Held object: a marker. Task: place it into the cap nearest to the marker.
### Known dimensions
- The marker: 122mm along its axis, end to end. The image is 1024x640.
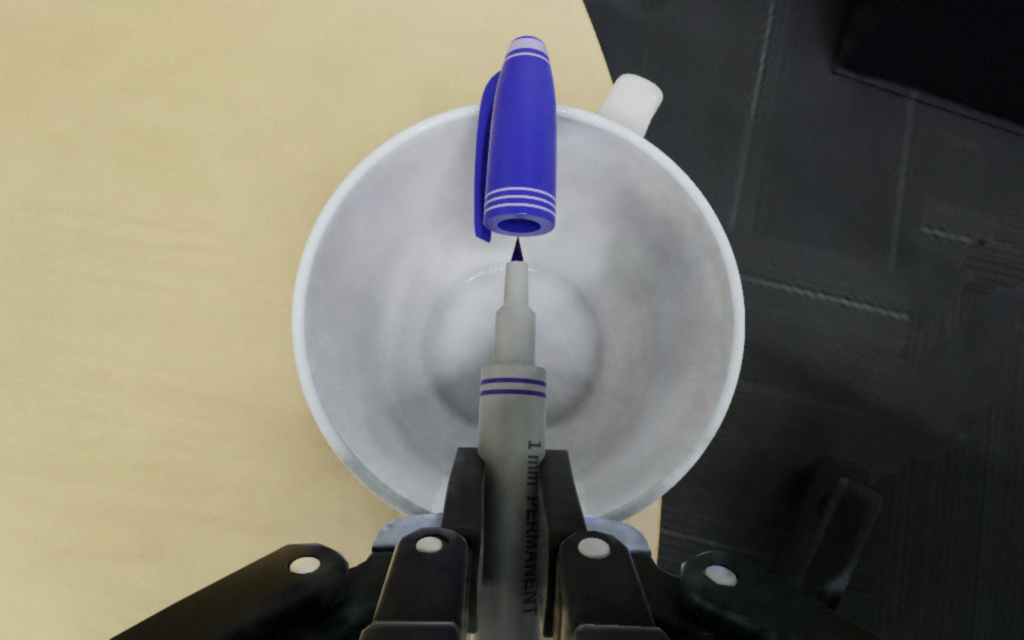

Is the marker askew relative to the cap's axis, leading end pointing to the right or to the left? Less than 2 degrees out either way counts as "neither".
neither
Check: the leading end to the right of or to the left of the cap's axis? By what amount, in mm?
left, 0.2 mm
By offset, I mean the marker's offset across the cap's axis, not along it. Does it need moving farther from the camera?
No.
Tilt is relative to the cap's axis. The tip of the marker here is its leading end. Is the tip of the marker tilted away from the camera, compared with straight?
Yes
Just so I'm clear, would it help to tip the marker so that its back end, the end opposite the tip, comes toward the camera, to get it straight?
No
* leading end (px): (518, 235)
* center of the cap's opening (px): (519, 225)
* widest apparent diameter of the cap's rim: 44 px
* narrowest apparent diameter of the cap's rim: 14 px
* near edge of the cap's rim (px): (519, 218)
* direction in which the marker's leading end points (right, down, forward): [0.03, -0.97, 0.25]
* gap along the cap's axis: 1.5 mm
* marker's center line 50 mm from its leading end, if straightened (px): (509, 433)
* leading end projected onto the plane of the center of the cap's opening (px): (518, 229)
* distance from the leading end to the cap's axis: 3.0 mm
